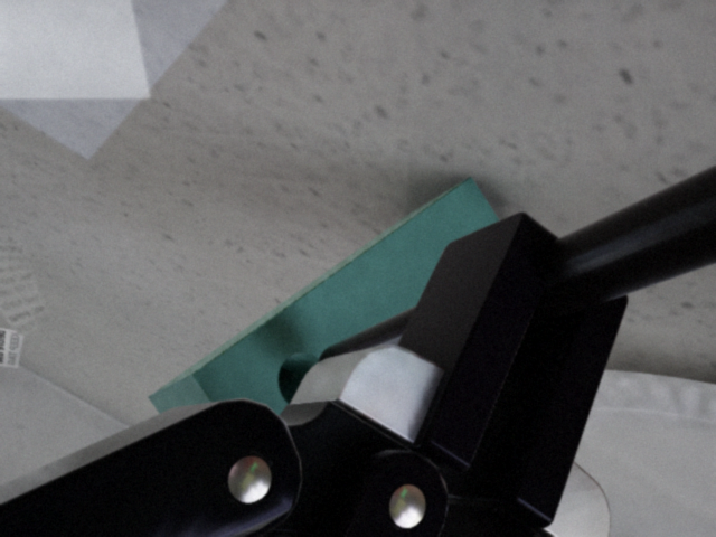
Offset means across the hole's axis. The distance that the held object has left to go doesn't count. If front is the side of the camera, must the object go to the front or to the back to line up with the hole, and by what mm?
To the front, 2 mm.
